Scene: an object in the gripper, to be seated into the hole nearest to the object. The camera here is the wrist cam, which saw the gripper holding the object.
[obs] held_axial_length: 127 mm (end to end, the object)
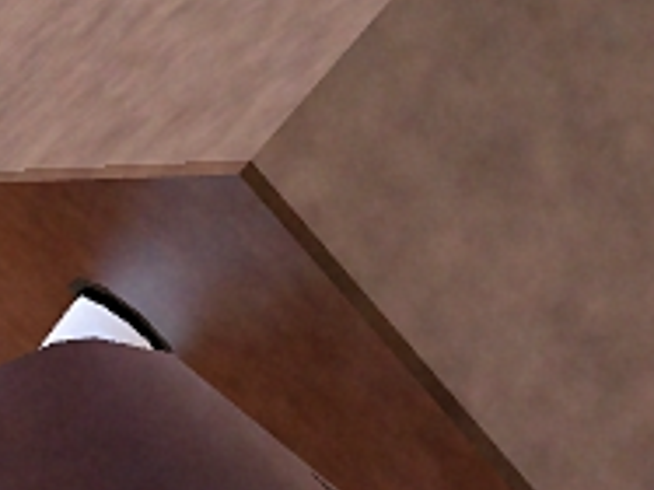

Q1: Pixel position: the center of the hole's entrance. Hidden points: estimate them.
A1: [123, 326]

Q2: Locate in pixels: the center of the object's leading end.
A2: [117, 328]

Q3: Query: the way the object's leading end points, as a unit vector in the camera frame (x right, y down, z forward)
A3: [0.61, -0.79, 0.02]

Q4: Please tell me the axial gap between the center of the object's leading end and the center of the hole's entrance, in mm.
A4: 1 mm

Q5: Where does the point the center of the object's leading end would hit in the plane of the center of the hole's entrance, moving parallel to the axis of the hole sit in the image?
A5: [129, 314]

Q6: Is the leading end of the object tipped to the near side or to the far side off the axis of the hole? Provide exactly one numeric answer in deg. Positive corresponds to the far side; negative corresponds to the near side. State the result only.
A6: -5

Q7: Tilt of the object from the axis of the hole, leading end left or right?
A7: Left

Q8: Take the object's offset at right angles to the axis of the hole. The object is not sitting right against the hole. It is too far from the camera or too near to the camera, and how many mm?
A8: Too near to the camera, by 2 mm.

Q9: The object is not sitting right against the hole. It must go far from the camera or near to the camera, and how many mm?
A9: Far from the camera, by 2 mm.

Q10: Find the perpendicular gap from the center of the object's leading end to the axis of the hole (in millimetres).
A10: 2 mm
